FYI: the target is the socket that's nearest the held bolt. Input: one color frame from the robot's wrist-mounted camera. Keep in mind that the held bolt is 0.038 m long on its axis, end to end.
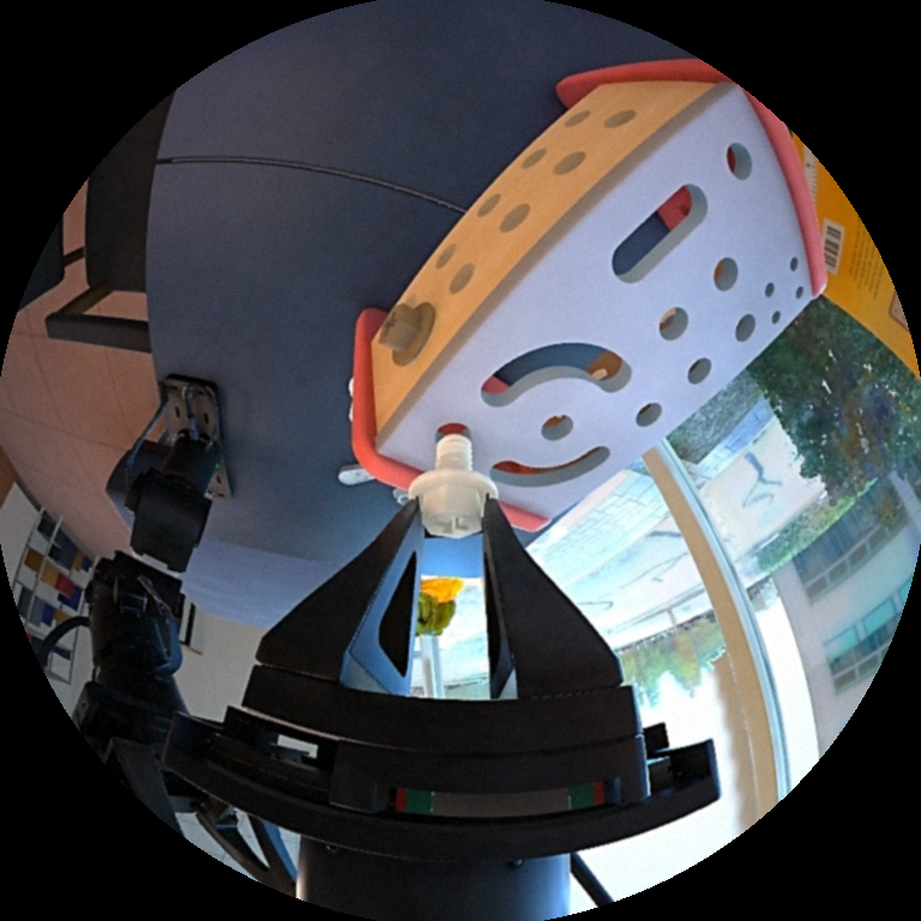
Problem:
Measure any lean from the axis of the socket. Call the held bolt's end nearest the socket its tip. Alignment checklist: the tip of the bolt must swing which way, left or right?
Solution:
left
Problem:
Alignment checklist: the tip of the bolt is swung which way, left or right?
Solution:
right
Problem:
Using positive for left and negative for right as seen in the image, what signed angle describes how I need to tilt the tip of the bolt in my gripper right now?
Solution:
7°
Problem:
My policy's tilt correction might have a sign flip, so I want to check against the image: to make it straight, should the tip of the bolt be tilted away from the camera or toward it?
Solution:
The tip should be tilted away from the camera.
